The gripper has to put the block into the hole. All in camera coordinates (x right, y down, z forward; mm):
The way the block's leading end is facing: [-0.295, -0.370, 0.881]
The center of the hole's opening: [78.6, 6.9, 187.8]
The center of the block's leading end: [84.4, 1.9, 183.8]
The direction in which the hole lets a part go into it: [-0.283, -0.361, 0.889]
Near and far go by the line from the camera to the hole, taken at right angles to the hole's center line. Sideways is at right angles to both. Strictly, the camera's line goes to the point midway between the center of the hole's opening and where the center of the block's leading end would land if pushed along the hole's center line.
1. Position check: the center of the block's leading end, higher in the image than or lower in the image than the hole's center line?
Higher
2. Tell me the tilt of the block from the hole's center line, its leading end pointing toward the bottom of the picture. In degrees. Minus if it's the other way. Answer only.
-0.2
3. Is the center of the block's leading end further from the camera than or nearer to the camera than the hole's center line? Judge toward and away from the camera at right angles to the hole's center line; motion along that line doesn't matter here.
Further
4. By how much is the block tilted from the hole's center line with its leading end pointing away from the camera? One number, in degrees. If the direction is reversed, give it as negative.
-1.0
